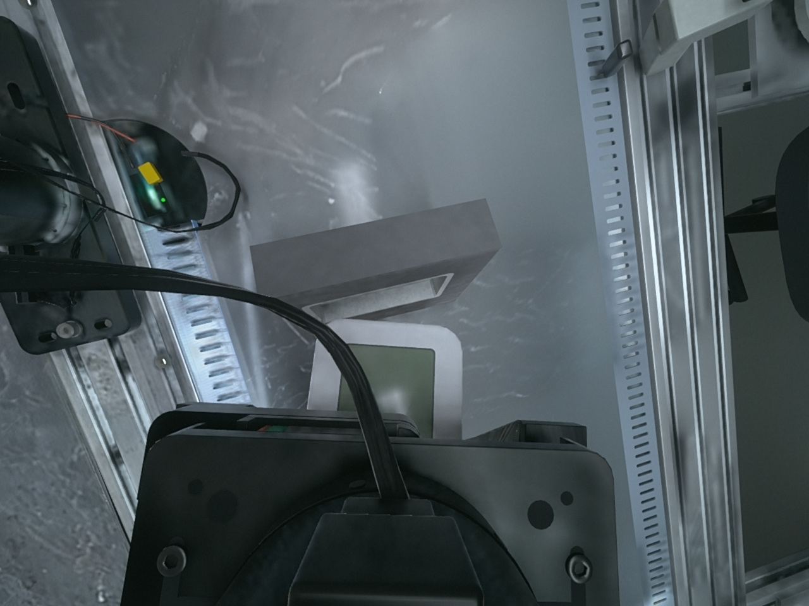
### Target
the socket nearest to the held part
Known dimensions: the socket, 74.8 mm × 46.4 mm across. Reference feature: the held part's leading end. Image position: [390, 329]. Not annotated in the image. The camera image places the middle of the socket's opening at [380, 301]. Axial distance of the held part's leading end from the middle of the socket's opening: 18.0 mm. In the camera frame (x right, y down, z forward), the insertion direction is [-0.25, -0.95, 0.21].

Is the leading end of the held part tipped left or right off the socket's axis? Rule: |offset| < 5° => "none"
Right

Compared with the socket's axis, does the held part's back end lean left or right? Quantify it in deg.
17° left

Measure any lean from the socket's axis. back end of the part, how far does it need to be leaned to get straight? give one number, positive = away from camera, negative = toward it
+4°

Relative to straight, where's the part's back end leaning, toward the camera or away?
It's leaning toward the camera.

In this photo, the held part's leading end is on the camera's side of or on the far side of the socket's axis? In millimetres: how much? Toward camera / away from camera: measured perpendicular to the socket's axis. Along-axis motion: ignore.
Unclear from this view: probably between 8 mm to the camera's side and 3 mm to the far side. A closer look or another angle would help.

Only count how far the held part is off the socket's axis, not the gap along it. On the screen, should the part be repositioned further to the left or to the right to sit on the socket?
It should be repositioned further to the left.

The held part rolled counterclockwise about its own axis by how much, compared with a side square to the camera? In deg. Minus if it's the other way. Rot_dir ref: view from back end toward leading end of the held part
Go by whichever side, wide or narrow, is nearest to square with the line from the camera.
-1
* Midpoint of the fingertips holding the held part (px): [381, 458]
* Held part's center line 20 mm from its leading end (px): [388, 364]
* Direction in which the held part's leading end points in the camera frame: [0.05, -0.96, 0.29]
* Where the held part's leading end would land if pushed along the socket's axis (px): [383, 300]
